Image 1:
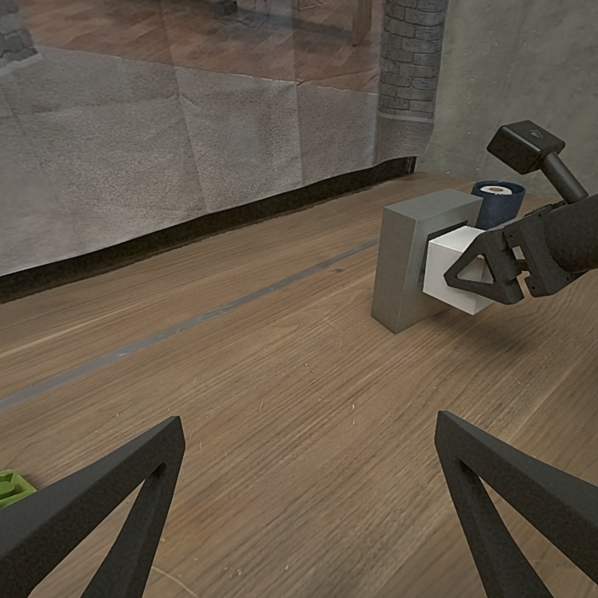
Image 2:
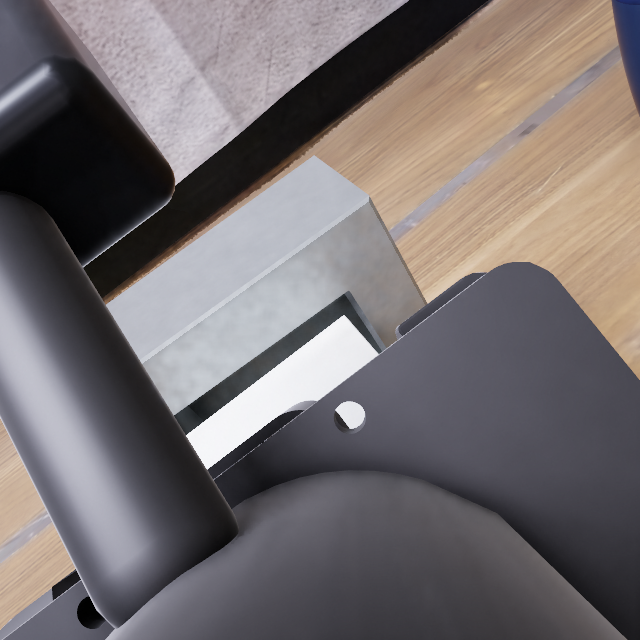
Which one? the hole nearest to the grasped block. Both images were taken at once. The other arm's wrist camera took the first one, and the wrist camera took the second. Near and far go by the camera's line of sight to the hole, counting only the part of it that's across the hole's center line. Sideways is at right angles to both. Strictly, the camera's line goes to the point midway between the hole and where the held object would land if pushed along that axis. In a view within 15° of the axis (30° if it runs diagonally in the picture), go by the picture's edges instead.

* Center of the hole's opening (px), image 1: x=441, y=254
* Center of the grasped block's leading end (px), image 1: x=443, y=259
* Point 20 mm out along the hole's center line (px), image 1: x=456, y=261
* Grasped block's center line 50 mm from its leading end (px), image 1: x=483, y=273
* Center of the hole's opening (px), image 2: x=312, y=420
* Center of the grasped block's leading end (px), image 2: x=317, y=438
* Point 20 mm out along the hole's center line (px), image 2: x=333, y=460
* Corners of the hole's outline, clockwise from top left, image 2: x=164, y=422, x=349, y=290, x=432, y=419, x=283, y=526
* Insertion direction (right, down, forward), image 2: [-0.34, -0.48, 0.81]
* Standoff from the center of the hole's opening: 5.1 mm
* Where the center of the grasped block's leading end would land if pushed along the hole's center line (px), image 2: x=312, y=429
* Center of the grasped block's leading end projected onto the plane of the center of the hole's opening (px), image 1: x=440, y=257
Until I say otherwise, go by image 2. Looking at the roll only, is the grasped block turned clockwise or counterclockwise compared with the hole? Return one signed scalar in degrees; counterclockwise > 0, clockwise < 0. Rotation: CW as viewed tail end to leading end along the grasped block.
1
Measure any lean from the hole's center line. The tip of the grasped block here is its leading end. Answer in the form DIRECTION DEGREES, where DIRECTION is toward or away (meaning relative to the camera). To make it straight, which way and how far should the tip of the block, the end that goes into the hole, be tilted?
toward 5
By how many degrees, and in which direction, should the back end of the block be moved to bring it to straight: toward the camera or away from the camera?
5°, away from the camera
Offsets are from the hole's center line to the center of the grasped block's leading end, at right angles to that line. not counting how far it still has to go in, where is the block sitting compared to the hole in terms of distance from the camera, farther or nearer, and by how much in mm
farther, 3.4 mm
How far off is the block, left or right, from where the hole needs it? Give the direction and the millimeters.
1.4 mm left
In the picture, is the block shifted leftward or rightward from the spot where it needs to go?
It's shifted leftward.
